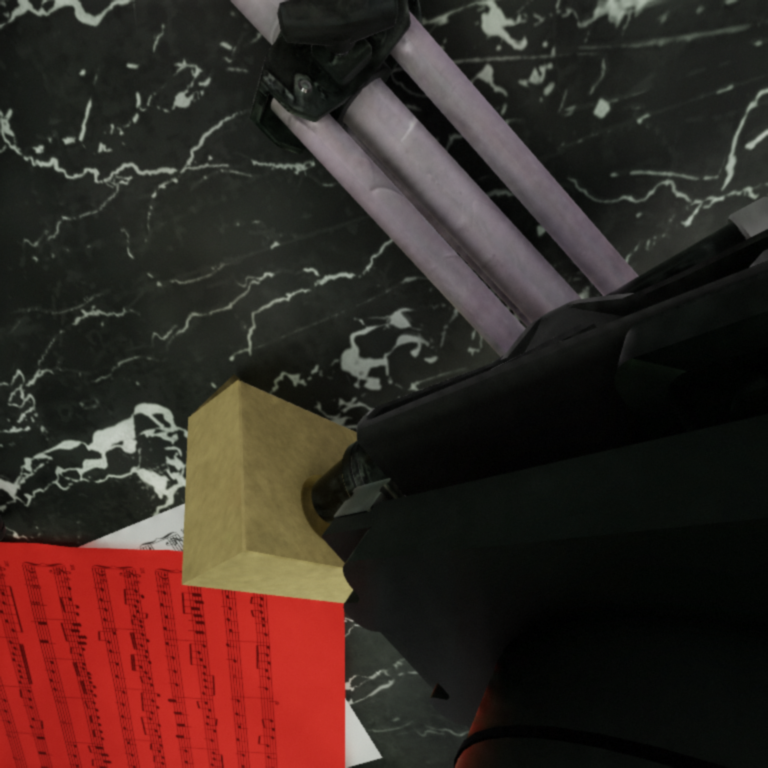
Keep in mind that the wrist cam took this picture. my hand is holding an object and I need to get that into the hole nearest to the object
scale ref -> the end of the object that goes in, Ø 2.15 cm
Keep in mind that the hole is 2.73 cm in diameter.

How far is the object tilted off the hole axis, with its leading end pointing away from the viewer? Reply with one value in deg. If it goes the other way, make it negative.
5

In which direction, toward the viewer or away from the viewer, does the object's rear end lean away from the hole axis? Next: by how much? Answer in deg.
Toward, 5°

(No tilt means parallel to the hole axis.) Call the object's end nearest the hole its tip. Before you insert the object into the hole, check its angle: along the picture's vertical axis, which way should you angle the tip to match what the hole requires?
Down

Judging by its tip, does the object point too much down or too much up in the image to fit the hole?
up

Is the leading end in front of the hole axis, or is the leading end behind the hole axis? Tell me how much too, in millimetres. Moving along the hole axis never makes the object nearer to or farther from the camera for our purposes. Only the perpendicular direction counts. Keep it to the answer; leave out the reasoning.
In front, 0.8 mm
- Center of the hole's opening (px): (327, 508)
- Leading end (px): (326, 502)
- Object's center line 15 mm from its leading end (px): (355, 488)
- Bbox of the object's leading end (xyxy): [308, 479, 344, 525]
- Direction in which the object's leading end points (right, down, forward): [-0.73, 0.44, 0.52]
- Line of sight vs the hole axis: 52°
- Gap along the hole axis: 1.6 mm
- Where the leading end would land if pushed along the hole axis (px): (323, 503)
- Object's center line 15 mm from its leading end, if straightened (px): (356, 486)
